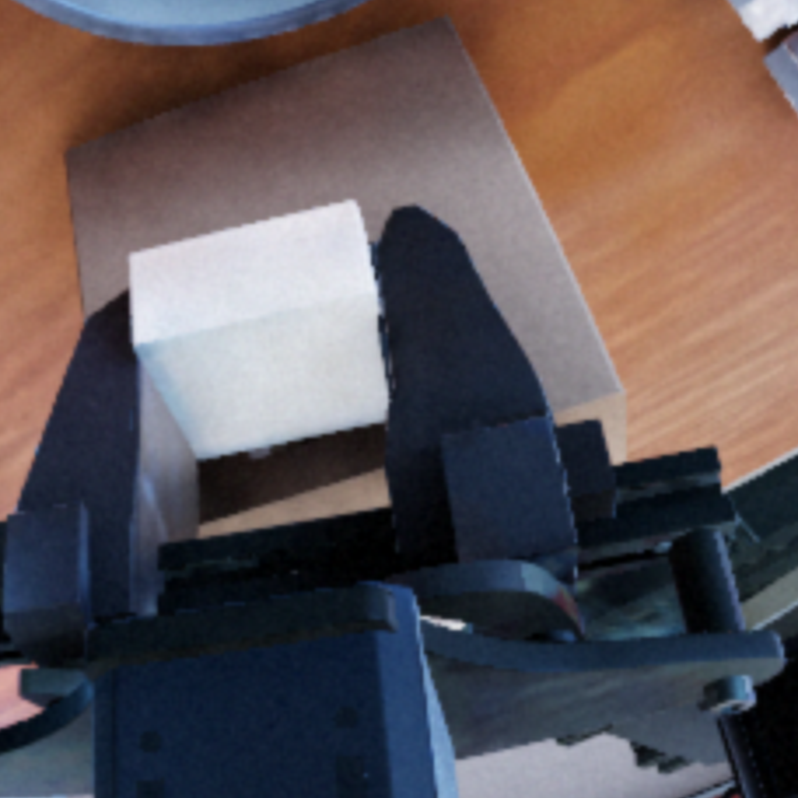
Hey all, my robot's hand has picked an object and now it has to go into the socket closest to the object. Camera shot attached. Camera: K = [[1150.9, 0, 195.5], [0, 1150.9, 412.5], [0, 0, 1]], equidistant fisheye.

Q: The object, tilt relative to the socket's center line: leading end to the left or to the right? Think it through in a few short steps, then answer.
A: Leading end at (295, 395)
20 mm back along its center line: (263, 314)
If it were straight, that would be at (255, 318)
The difference has a component of 8.6 px to the right
At about 7.64 px/mm, that's 8.6 / 7.64 = 1.1 mm
Its rear end leans asin(1.1 / 20) = 3° that way, so its leading end points to the left
Final answer: Left

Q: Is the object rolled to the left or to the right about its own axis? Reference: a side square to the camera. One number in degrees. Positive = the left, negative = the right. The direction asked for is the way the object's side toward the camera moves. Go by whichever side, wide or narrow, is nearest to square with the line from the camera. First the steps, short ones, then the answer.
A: Across its leading end, its midline runs from (193, 417) to (398, 372)
Square to the camera, that would run from (197, 433) to (393, 356)
So it's rolled about 11° to the left
Final answer: 11

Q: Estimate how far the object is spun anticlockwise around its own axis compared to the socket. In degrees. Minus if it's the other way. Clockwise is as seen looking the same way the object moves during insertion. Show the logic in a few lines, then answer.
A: Across its leading end, its midline runs from (193, 417) to (398, 372)
Matched to the socket, that would run from (194, 424) to (396, 365)
So it's rolled about 5° clockwise
Final answer: -5
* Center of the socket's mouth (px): (342, 381)
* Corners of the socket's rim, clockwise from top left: (231, 370), (429, 304), (460, 393), (251, 460)
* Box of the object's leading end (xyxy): [190, 329, 407, 462]
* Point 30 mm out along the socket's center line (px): (287, 258)
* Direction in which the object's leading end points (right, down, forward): [0.28, 0.52, 0.81]
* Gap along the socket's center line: 2.1 mm
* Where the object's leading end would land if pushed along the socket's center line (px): (299, 402)
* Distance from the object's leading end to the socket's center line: 7.1 mm
